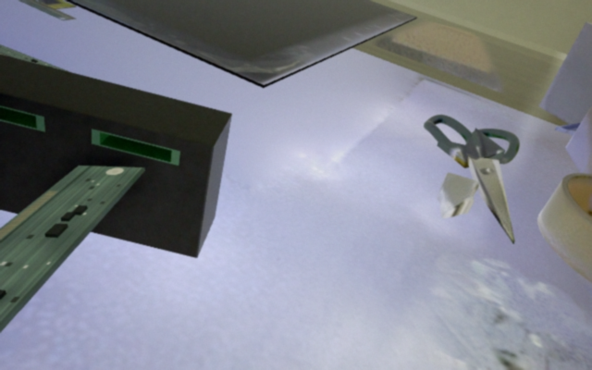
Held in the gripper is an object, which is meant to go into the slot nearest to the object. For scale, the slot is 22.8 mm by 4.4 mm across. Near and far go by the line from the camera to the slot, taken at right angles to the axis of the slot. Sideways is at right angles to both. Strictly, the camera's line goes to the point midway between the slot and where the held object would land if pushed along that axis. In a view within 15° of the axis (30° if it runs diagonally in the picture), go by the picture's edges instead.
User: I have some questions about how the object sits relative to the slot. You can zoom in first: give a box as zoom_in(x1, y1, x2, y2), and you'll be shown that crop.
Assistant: zoom_in(0, 70, 280, 350)
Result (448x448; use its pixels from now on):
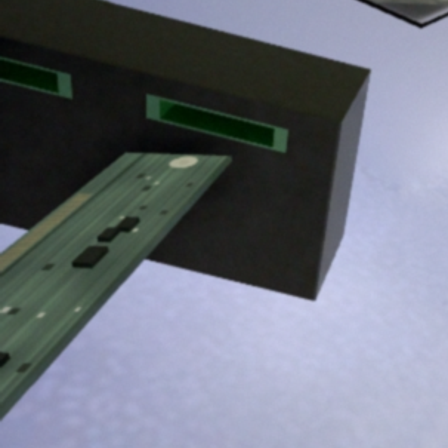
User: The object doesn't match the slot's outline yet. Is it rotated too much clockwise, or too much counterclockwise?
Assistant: It's rotated too much counterclockwise.
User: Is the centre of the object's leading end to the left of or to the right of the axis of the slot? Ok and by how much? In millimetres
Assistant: left, 1 mm
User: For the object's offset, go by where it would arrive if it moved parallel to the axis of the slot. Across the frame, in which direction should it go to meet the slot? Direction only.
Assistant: right
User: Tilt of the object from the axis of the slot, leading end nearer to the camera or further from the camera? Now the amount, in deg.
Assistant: further, 7 deg
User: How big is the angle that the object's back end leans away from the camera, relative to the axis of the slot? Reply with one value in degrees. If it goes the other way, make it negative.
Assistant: -7
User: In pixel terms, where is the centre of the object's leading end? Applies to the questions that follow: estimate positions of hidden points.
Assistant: (178, 156)
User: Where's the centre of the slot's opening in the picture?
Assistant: (216, 123)
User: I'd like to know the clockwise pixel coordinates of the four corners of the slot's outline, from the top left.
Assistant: (159, 99), (274, 128), (272, 147), (159, 118)
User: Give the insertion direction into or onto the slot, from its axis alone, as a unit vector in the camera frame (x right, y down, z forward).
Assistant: [0.11, -0.53, 0.84]
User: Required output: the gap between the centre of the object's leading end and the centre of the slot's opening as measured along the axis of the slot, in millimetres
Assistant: 13 mm
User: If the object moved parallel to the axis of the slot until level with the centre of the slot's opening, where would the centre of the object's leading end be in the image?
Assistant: (208, 123)
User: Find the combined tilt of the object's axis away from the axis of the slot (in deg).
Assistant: 8 deg
